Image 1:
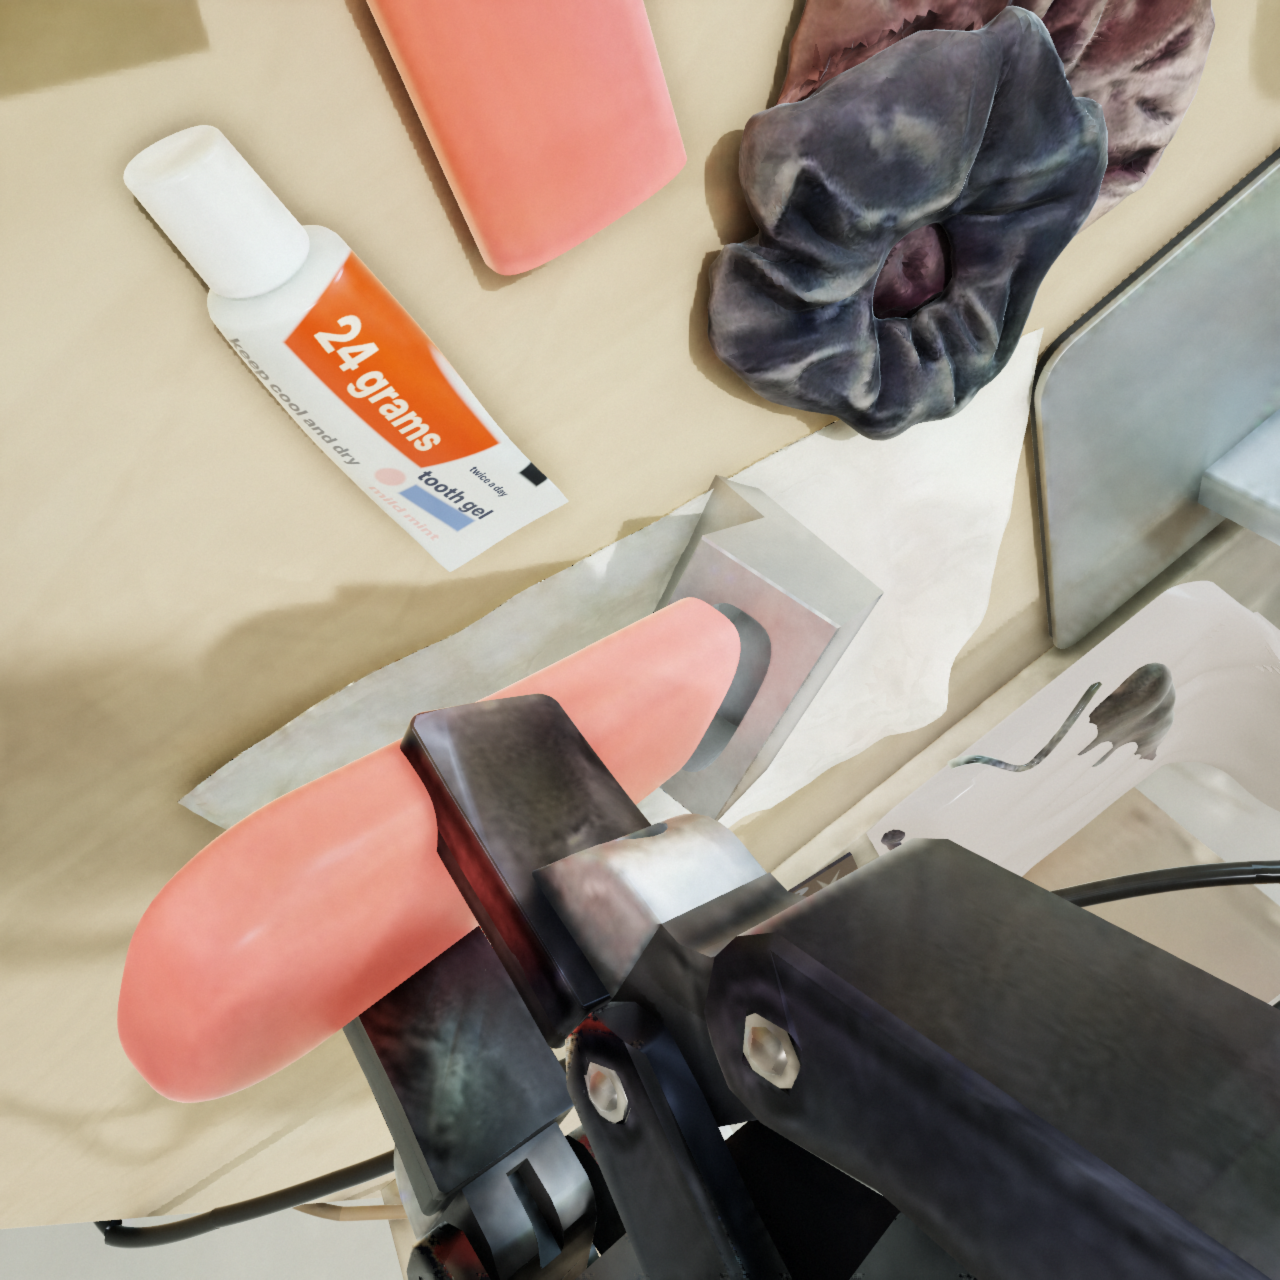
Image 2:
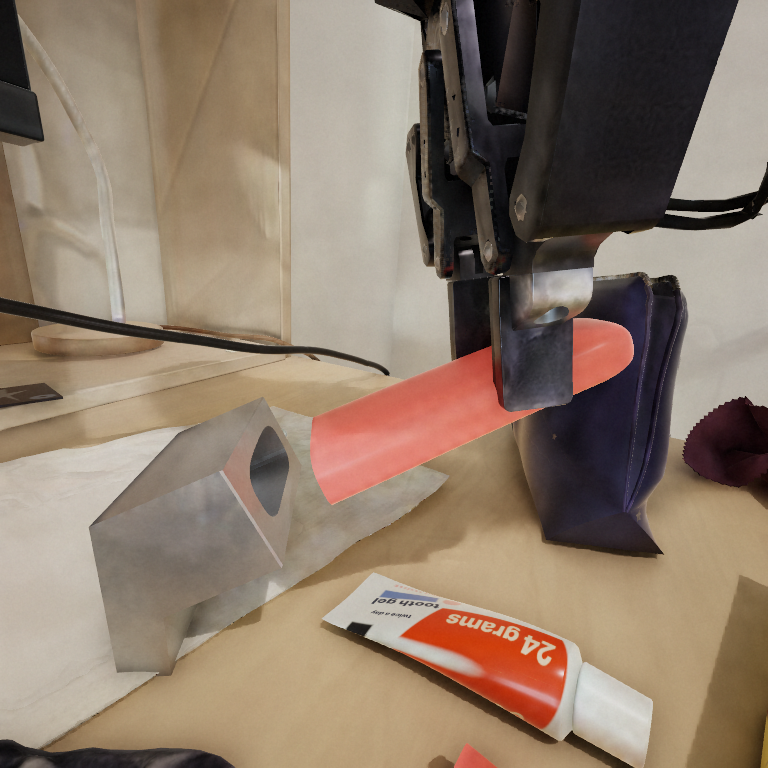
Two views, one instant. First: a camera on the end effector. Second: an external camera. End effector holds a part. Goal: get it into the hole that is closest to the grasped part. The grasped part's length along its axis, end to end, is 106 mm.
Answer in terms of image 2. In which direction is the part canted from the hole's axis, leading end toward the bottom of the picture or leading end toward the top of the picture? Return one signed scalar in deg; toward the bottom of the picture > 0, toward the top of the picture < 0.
0.2
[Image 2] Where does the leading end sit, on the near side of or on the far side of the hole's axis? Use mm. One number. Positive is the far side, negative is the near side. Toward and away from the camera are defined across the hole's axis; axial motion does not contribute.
-4.9
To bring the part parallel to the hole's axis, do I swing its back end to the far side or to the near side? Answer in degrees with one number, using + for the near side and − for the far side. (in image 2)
0.2
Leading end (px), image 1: (675, 692)
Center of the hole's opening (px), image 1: (707, 691)
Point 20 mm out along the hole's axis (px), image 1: (666, 719)
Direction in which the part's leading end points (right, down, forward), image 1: [0.49, -0.24, 0.84]
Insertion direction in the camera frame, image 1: [0.49, -0.23, 0.84]
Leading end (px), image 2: (321, 455)
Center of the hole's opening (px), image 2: (271, 465)
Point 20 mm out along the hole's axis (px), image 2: (322, 443)
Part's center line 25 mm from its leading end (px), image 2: (388, 426)
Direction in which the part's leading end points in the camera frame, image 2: [-0.92, 0.40, 0.01]
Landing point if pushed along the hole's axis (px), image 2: (270, 477)
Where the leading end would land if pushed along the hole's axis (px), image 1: (713, 668)
